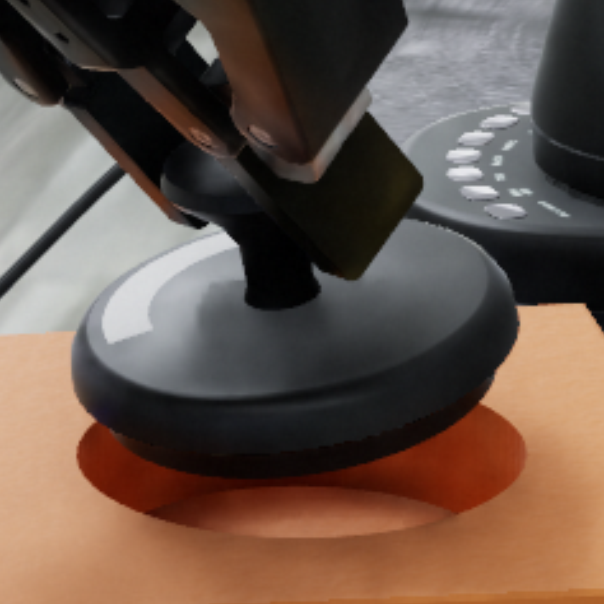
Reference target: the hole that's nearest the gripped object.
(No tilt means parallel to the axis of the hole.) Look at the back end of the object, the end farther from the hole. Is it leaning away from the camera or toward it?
Toward it
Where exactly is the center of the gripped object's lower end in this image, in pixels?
[296, 380]
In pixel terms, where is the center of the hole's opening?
[297, 448]
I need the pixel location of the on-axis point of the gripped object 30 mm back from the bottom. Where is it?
[271, 226]
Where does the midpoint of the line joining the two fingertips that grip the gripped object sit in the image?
[297, 205]
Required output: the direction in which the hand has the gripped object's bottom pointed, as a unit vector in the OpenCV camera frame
[0.24, 0.88, 0.41]
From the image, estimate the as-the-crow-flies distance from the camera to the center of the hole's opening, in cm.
51.2 cm
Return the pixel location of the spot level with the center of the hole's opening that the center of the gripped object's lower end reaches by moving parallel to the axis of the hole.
[297, 446]
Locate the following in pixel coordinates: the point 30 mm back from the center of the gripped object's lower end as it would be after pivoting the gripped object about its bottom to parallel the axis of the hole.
[294, 217]
